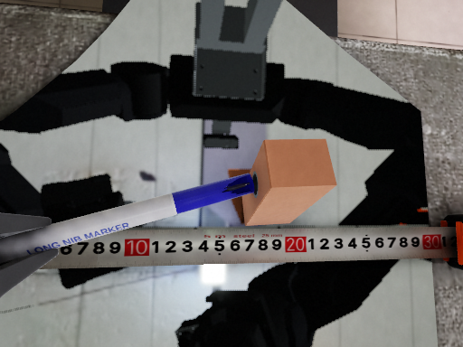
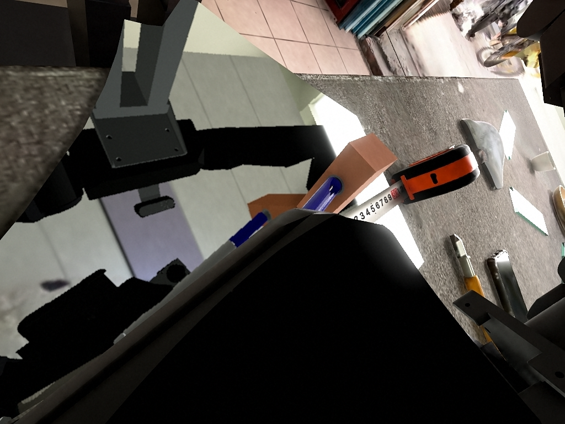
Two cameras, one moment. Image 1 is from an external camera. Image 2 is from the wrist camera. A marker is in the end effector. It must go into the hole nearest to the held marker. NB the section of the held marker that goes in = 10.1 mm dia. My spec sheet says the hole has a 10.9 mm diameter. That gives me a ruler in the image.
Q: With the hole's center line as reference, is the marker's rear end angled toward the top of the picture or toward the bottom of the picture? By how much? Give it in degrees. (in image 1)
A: Down, 12.5°

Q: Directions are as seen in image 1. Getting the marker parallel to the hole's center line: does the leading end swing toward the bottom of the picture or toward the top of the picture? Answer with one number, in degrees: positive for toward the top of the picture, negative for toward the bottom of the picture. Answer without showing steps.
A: -12.5

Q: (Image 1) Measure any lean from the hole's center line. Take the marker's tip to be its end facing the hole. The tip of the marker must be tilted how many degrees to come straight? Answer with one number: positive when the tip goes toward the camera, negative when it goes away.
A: +5.9°

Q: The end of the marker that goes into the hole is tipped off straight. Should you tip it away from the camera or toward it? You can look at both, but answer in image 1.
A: toward

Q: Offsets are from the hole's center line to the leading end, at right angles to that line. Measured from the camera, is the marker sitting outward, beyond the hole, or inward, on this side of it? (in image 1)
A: Inward
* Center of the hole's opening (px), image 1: (255, 184)
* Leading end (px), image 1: (250, 182)
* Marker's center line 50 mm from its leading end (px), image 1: (148, 210)
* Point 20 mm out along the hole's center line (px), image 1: (215, 185)
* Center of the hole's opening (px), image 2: (334, 185)
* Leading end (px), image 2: (333, 184)
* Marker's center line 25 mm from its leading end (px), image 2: (315, 206)
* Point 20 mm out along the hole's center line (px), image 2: (314, 196)
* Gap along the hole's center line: 2.6 mm
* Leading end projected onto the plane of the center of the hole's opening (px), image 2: (335, 183)
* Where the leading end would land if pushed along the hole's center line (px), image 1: (255, 182)

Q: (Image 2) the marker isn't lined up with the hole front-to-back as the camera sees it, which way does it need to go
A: back, away from the camera
